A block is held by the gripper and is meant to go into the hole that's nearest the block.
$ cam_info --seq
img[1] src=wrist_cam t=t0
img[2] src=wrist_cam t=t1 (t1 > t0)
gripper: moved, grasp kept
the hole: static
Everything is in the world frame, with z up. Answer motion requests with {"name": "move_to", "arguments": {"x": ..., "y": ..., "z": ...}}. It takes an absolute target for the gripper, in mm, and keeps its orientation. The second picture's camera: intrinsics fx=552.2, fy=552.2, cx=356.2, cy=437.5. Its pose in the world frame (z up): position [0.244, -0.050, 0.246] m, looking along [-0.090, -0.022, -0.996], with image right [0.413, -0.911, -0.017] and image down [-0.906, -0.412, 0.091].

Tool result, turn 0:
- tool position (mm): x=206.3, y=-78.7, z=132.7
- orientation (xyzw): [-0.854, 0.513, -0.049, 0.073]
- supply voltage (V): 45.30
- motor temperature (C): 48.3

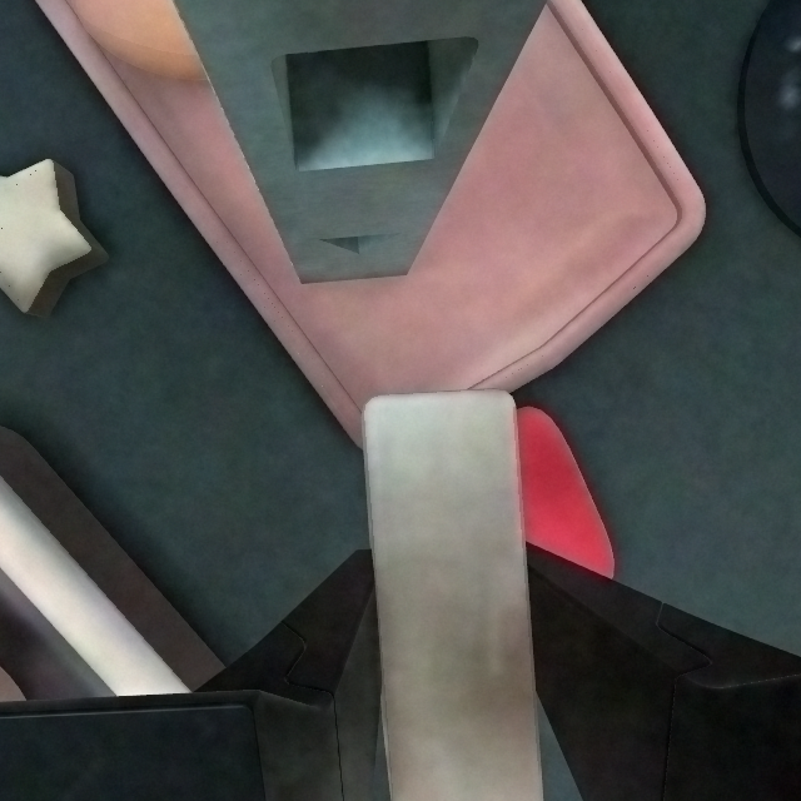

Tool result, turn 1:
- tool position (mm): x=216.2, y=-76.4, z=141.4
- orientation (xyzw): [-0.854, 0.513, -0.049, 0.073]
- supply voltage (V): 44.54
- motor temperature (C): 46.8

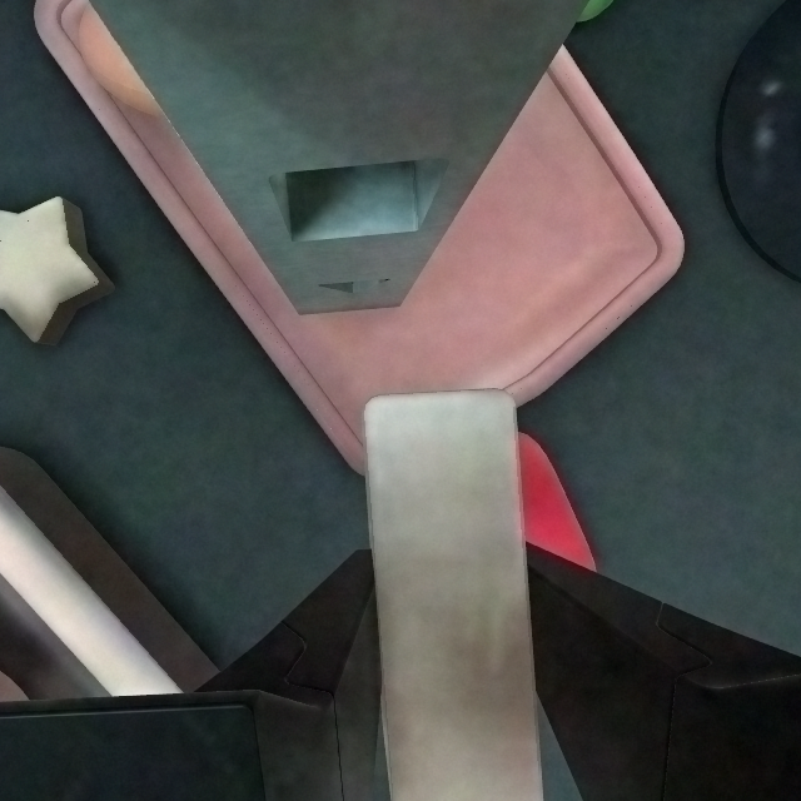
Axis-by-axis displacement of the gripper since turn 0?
x=9.9, y=2.3, z=8.7
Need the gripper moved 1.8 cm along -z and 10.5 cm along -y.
{"name": "move_to", "arguments": {"x": 216.2, "y": -181.4, "z": 123.4}}
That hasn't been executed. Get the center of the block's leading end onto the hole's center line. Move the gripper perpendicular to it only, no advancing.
{"name": "move_to", "arguments": {"x": 211.5, "y": -68.1, "z": 148.1}}
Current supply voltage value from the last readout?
44.54 V
